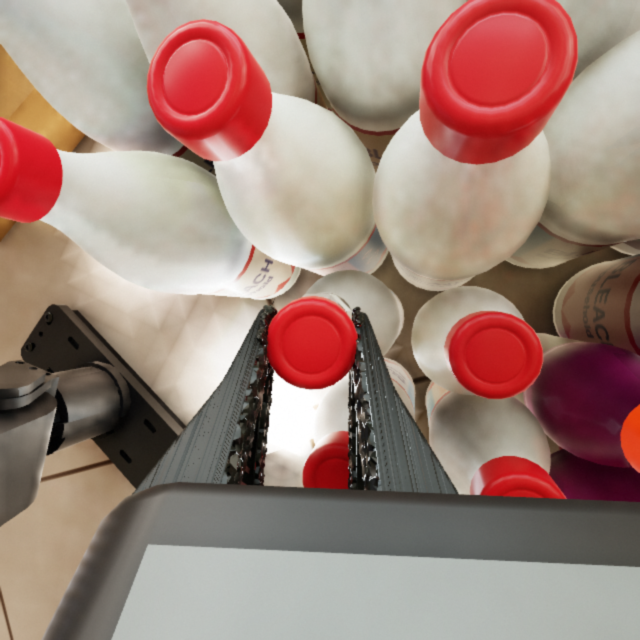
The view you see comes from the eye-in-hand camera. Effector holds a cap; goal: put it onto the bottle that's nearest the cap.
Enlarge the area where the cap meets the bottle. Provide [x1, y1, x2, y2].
[250, 250, 420, 420]
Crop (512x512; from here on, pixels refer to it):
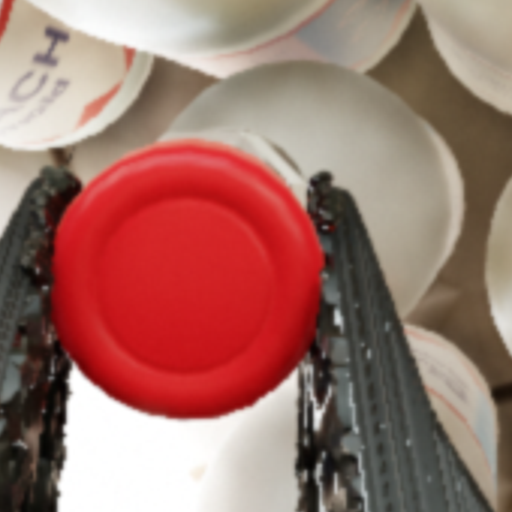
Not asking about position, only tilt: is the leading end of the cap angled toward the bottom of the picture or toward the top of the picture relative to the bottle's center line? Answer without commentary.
Up
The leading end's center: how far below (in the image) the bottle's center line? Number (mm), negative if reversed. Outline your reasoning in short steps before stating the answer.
Leading end at (188, 267), bottle at (202, 222)
Gap along the axis ≈ 10.8 mm
Pushed straight on, it lands at (212, 261)
Its miss has a component of 40.0 px toward the bottom of the picture
Scale that way ≈ 8.13 px/mm
Offset = 40.0 / 8.13 = 4.9 mm
Answer: 4.9
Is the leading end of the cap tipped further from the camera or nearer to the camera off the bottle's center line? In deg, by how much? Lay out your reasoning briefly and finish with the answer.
Leading end at (188, 267)
10 mm back along its center line: (186, 281)
If it were straight, that would be at (163, 274)
The difference has a component of 21.0 px nearer to the camera
At about 9.15 px/mm, that's 21.0 / 9.15 = 2.3 mm
Its back end leans asin(2.3 / 10) = 13° that way, so its leading end points further from the camera
Answer: Further, 13 deg
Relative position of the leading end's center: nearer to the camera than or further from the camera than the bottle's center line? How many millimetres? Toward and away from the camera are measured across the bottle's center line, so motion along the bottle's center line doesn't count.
Nearer, 0.3 mm
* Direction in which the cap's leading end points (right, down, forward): [0.00, -0.09, 1.00]
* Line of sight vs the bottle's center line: 15 deg
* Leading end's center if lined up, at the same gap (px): (177, 225)
